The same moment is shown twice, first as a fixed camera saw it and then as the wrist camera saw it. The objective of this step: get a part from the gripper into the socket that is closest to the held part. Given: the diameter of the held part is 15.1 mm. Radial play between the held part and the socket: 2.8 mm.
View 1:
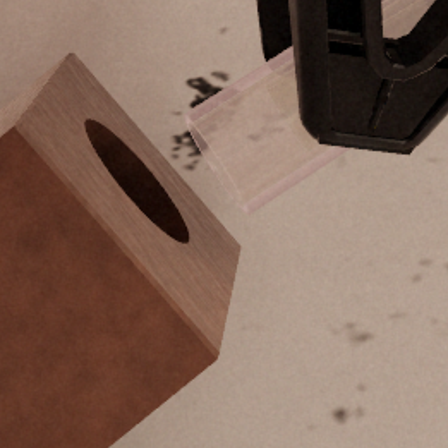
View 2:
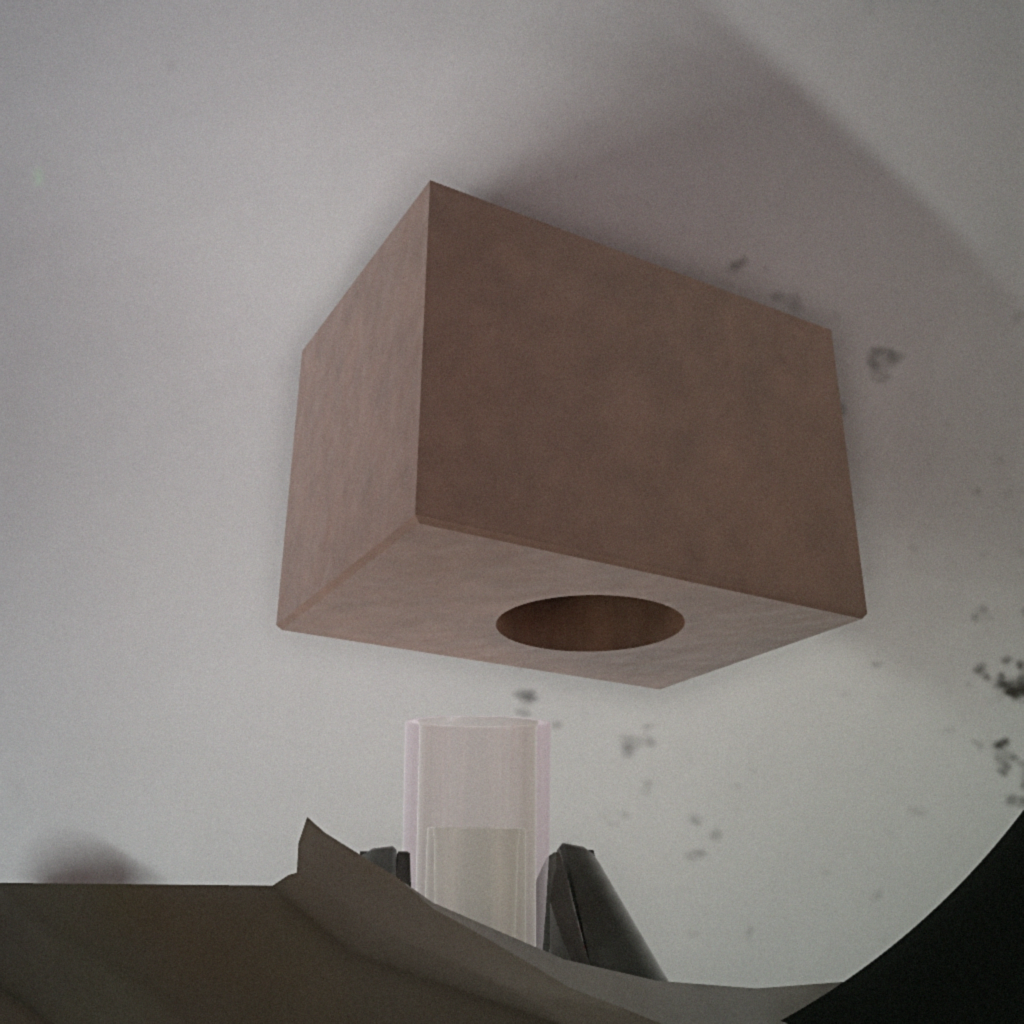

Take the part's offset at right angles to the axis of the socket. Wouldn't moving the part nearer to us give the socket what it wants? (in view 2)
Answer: No
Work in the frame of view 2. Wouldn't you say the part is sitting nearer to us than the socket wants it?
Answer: Yes
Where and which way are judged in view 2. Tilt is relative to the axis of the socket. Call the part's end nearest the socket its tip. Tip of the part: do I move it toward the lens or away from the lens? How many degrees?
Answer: Away from the lens, 8.0°
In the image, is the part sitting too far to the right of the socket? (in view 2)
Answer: No
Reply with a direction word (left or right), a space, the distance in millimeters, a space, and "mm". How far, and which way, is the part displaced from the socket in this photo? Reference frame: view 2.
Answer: left 12.0 mm
